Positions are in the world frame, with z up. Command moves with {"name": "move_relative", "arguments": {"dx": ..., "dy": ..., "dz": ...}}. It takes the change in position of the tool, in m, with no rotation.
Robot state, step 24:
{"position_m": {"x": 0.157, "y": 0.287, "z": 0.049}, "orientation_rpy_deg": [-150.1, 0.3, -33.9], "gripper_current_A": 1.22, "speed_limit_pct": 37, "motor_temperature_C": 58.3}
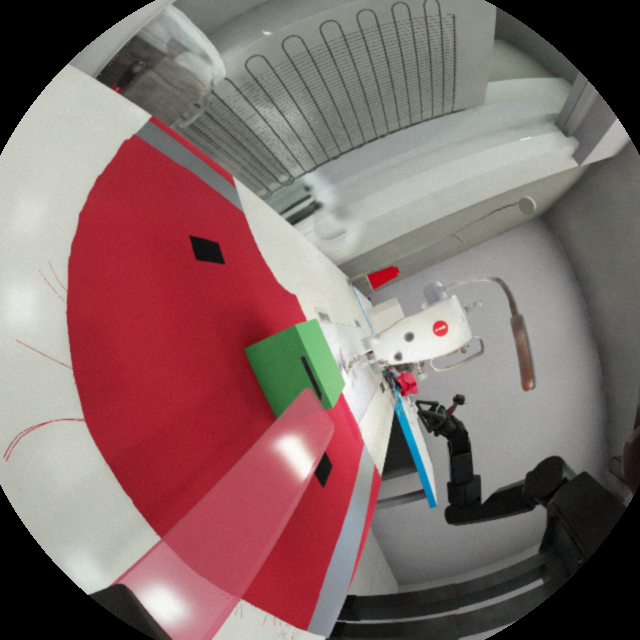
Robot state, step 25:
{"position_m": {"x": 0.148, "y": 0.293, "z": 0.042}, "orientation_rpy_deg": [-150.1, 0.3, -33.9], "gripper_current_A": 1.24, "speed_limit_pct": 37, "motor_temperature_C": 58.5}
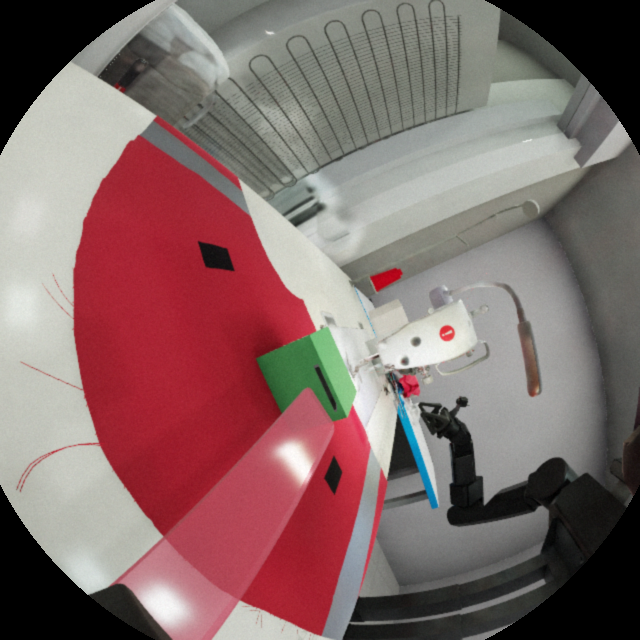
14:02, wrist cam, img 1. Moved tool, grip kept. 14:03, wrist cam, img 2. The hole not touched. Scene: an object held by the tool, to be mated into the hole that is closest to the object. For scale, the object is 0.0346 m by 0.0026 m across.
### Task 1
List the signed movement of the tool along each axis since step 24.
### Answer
{"x": -0.009, "y": 0.006, "z": -0.007}
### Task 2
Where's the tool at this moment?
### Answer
{"x": 0.148, "y": 0.293, "z": 0.042}
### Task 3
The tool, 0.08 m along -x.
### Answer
{"name": "move_relative", "arguments": {"dx": -0.080, "dy": 0.000, "dz": 0.000}}
